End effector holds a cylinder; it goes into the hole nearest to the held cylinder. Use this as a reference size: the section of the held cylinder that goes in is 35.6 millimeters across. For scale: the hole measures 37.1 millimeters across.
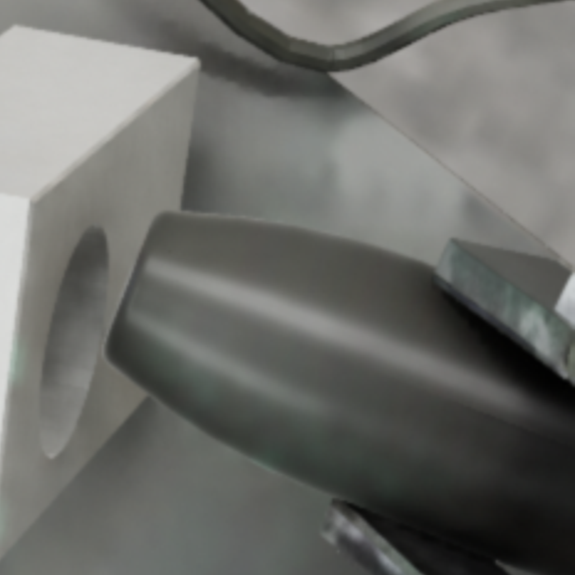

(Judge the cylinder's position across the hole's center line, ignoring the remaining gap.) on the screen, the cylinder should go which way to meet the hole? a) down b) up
a

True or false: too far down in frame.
False

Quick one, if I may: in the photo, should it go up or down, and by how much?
Down, 10.4 mm

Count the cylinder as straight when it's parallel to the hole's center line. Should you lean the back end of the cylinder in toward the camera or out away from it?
toward

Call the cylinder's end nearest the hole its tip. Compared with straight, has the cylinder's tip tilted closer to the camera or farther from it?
Closer to the camera.

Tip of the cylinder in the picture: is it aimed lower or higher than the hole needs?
higher

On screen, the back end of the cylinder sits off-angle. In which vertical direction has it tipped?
Down

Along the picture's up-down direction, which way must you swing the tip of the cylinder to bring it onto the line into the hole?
Downward

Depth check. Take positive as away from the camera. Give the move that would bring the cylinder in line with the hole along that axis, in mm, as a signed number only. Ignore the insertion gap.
+5.0

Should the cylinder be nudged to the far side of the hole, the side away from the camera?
Yes

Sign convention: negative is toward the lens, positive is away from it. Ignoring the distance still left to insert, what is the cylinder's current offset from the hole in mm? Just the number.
-5.0
